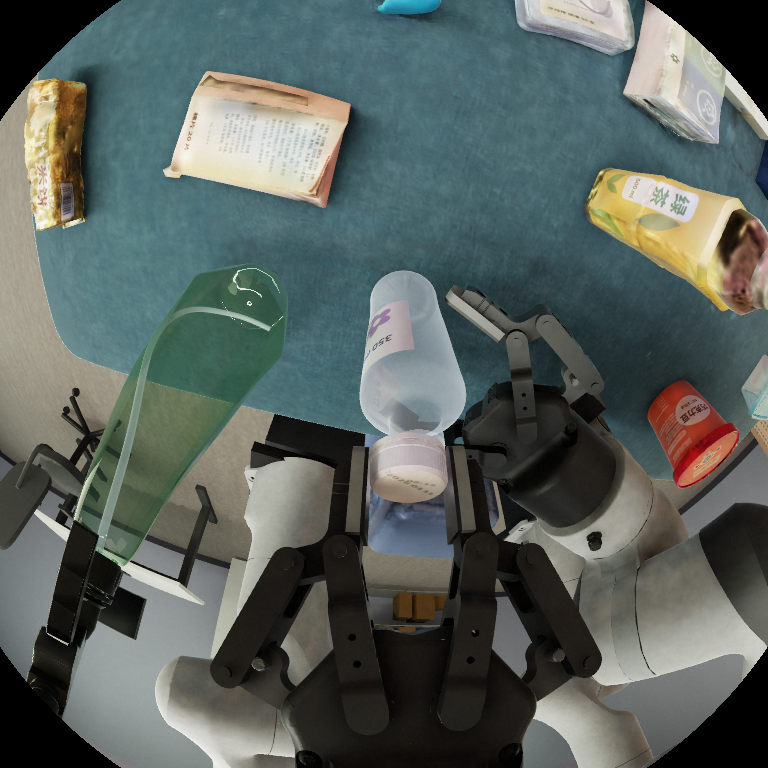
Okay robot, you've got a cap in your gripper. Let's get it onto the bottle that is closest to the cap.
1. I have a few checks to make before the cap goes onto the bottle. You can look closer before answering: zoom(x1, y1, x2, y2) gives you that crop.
zoom(330, 380, 490, 540)
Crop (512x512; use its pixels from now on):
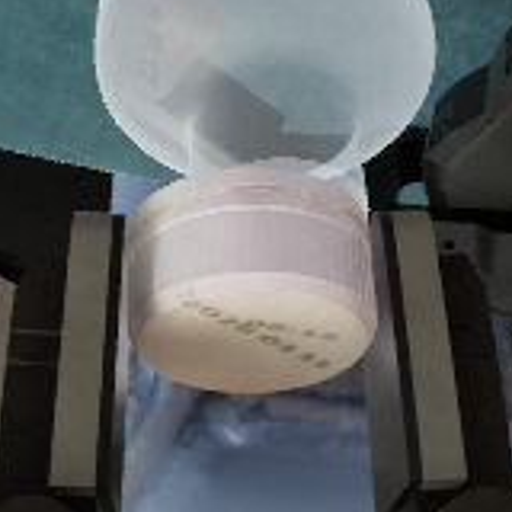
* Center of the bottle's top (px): (279, 217)
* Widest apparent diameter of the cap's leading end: 240 px
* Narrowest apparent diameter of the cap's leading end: 129 px
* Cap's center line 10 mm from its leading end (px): (250, 300)
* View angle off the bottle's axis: 52 deg
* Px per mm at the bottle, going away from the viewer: 4.4
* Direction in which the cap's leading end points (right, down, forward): [0.02, -0.71, 0.71]
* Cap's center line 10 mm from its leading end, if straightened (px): (250, 296)
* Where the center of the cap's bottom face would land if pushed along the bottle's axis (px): (247, 218)

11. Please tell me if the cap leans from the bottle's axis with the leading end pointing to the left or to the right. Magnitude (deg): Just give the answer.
0 deg

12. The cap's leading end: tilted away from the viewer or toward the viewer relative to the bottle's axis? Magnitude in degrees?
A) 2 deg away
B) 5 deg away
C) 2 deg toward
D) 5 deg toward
D

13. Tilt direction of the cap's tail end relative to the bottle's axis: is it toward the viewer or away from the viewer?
Away

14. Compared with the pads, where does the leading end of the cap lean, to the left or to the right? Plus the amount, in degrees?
0 deg
